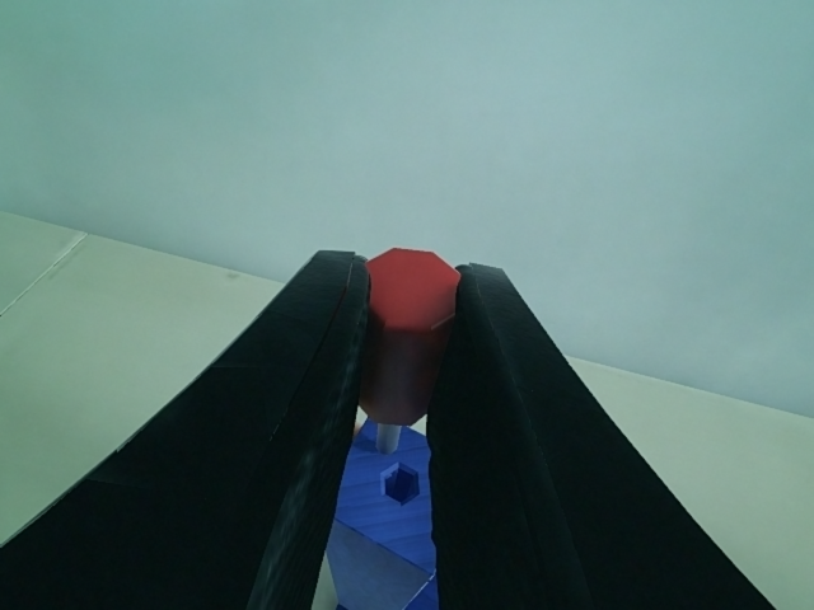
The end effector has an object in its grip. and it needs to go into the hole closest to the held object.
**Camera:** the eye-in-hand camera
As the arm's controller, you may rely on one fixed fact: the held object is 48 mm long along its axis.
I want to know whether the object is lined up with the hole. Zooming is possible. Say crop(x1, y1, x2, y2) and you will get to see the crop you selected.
crop(310, 340, 490, 520)
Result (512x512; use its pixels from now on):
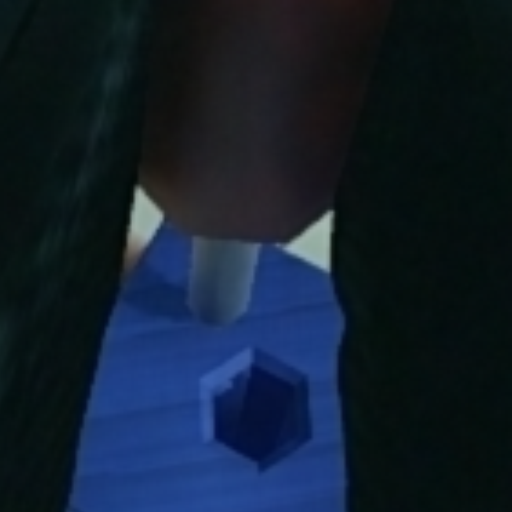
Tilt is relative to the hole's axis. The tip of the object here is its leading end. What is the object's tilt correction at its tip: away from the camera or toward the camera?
The tip needs 2° away from the camera.
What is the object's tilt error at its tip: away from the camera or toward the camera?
The tip is off by 2° toward the camera.
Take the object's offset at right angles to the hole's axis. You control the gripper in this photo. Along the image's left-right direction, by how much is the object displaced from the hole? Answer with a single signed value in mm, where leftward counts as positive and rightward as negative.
+4.0 mm
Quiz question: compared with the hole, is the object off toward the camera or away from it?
Away from it
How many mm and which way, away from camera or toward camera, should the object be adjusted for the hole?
5.3 mm toward the camera.
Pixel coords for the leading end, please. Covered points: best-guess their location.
[215, 313]
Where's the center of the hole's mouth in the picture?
[256, 408]
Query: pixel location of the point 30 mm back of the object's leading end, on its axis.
[251, 77]
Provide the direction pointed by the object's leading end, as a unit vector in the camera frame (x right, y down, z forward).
[-0.10, 0.64, 0.76]
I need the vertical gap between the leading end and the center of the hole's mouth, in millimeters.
1.1 mm
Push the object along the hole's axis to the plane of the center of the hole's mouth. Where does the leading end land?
[214, 318]
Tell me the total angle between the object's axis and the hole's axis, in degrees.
2°
